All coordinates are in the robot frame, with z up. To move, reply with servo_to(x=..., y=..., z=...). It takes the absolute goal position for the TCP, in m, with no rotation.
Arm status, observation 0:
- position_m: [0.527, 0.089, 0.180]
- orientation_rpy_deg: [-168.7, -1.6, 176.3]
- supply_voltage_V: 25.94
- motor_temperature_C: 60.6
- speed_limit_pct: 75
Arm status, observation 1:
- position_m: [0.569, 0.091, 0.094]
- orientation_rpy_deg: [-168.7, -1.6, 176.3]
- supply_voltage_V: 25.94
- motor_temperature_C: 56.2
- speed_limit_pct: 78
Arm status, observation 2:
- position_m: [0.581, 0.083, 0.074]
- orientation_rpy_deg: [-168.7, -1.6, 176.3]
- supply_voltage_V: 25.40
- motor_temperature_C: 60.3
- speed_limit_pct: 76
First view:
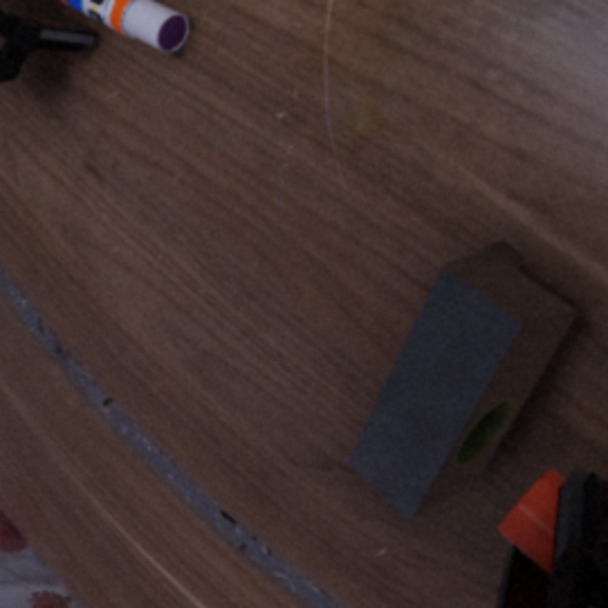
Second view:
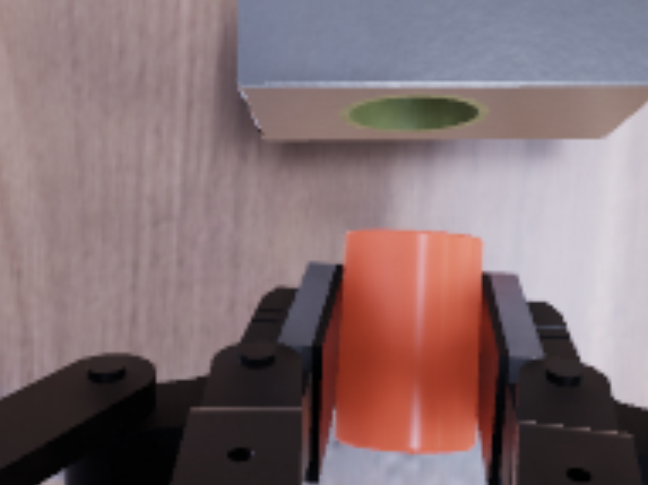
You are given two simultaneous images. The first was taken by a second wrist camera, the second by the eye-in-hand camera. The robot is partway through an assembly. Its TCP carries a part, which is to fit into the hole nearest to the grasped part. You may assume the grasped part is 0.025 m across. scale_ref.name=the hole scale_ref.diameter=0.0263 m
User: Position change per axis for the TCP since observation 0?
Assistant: [0.054, -0.006, -0.106]

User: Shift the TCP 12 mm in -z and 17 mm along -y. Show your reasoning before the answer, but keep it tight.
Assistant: Now at [0.581, 0.083, 0.074]
Move by [0.000, -0.017, -0.012]
x: 0.581 + 0.000 = 0.581
y: 0.083 - 0.017 = 0.066
z: 0.074 - 0.012 = 0.062
Answer: servo_to(x=0.581, y=0.066, z=0.062)
